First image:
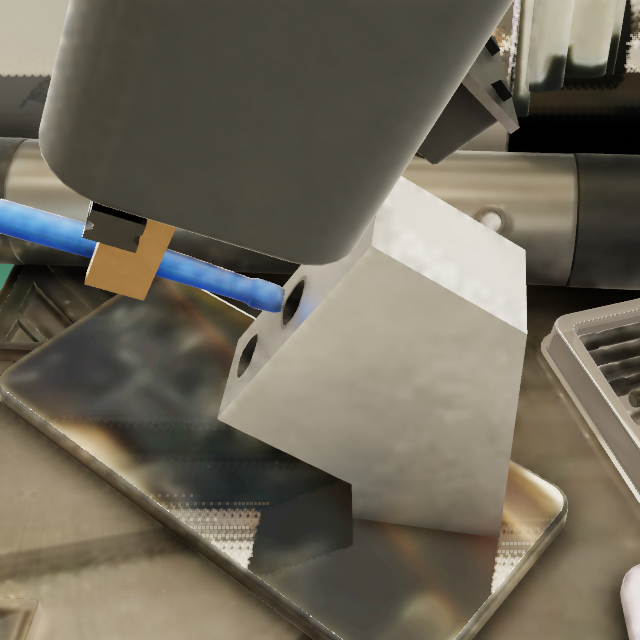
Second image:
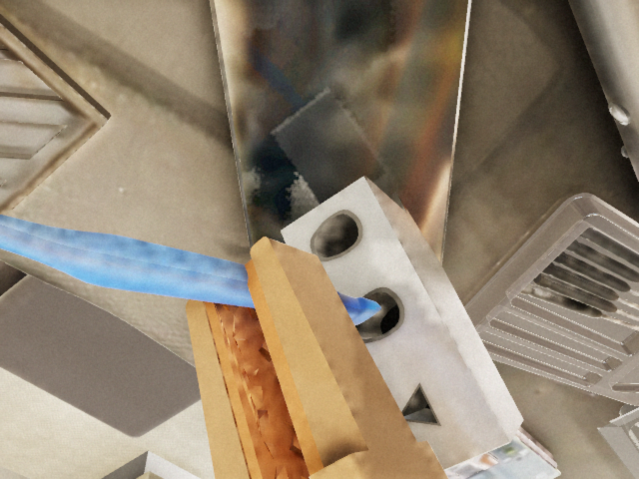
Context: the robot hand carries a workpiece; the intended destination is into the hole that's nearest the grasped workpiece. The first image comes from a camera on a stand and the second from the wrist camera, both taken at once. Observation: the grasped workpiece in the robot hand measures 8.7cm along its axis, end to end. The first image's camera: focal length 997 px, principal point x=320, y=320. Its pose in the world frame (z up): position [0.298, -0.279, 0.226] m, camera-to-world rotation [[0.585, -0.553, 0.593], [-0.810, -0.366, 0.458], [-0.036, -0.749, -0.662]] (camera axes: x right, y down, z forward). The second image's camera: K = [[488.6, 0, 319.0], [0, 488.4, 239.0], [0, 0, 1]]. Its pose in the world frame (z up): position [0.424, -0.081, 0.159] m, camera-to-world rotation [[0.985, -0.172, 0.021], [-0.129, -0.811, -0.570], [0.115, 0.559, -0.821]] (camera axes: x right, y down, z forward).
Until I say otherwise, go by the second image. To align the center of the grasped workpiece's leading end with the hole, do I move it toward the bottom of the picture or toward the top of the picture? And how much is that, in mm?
0 mm

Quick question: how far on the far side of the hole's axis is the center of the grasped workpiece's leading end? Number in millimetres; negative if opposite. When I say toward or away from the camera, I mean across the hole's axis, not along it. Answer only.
0

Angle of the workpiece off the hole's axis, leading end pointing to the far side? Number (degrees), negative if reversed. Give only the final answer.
-11

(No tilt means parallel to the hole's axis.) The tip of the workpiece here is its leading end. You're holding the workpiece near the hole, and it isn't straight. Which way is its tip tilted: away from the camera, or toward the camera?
toward

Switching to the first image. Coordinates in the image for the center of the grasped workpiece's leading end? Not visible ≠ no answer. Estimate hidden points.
x=284, y=301

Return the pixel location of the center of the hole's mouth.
x=292, y=303

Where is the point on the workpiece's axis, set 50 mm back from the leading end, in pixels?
x=74, y=237

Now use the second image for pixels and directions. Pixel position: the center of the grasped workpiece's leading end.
x=369, y=314

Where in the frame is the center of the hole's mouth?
x=374, y=316

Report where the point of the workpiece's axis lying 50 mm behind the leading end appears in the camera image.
x=207, y=282

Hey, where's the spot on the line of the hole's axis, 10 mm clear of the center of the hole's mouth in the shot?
x=358, y=313

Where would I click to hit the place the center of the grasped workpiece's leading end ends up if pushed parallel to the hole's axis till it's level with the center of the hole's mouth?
x=372, y=315

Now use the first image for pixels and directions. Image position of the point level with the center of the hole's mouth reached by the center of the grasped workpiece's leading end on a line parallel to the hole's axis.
x=291, y=305
